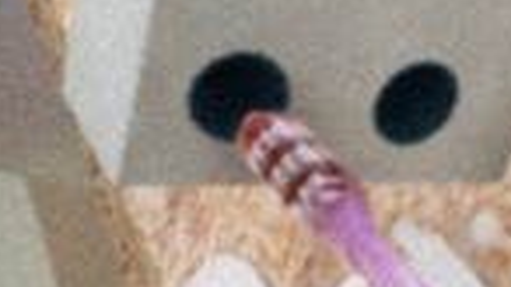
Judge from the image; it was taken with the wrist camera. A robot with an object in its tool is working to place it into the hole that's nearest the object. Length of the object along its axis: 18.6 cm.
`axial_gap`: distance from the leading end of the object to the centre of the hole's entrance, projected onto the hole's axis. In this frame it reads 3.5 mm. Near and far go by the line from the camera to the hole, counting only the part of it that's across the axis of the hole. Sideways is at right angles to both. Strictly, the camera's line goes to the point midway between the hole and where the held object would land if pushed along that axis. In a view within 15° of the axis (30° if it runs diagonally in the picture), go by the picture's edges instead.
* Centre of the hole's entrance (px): (239, 99)
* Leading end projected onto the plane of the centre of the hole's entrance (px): (253, 115)

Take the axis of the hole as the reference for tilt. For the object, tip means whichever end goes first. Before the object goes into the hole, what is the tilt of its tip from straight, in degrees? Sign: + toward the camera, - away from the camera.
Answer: +2.5°

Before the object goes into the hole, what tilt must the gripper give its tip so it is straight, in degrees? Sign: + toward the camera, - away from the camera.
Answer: -2.5°
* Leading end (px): (260, 124)

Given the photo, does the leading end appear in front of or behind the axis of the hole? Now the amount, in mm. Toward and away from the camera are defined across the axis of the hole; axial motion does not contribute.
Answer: Behind, 4.8 mm
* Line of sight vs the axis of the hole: 37.5°
